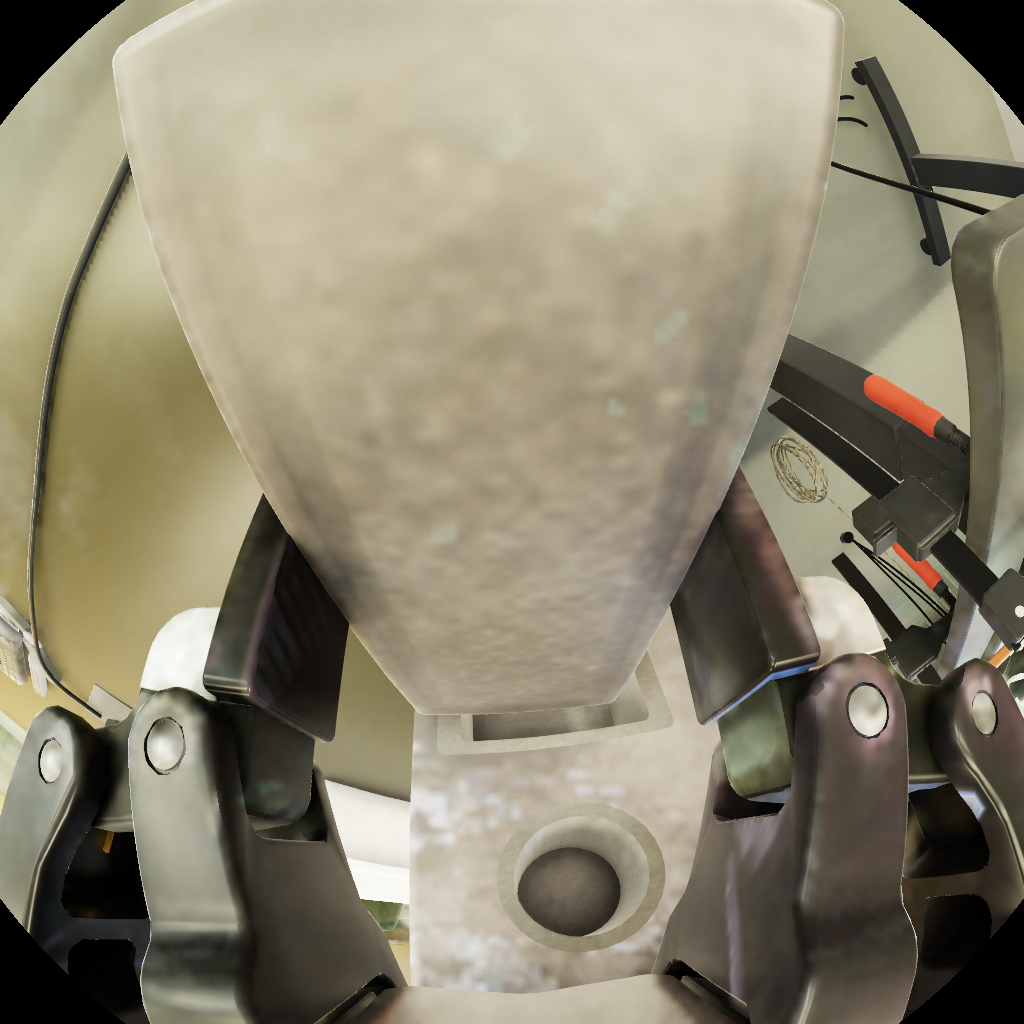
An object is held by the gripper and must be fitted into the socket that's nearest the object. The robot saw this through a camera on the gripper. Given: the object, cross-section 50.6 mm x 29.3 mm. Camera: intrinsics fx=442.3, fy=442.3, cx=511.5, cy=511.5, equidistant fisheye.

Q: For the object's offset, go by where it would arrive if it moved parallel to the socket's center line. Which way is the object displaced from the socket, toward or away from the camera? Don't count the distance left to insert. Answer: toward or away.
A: toward

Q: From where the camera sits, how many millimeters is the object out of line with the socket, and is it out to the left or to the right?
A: 10.3 mm, to the left

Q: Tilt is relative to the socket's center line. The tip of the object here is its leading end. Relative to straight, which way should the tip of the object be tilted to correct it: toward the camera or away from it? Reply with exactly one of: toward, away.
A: toward

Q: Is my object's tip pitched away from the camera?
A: Yes.

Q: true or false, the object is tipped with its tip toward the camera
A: false

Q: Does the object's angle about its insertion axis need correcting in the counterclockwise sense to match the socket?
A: Yes.

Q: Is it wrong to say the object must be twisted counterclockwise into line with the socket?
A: No
